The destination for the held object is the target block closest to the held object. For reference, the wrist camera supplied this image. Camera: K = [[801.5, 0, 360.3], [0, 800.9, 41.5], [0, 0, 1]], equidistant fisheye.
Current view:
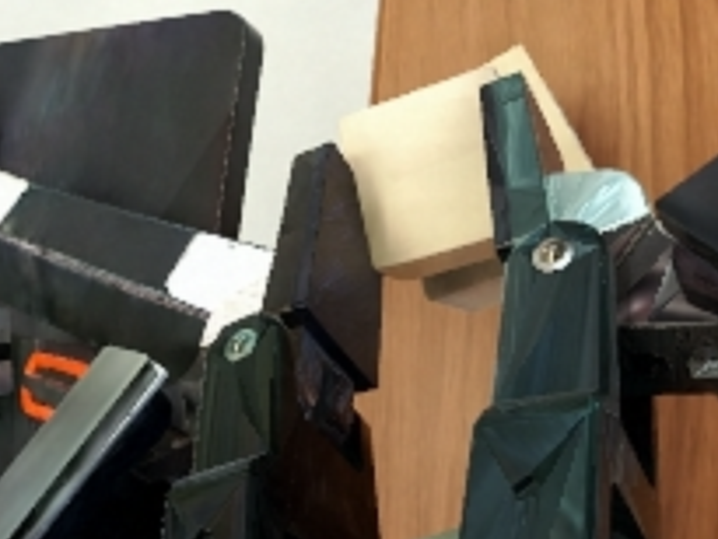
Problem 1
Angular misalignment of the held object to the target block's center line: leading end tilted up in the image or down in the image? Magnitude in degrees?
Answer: 0 degrees
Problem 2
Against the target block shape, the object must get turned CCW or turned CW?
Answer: CCW
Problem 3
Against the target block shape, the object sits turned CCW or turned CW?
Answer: CW
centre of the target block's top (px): x=472, y=203
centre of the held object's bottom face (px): x=456, y=188
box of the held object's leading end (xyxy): [368, 90, 555, 286]
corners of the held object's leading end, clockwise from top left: x=368, y=141, x=513, y=90, x=555, y=239, x=396, y=286
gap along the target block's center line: 0.0111 m
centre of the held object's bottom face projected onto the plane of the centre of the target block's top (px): x=474, y=201
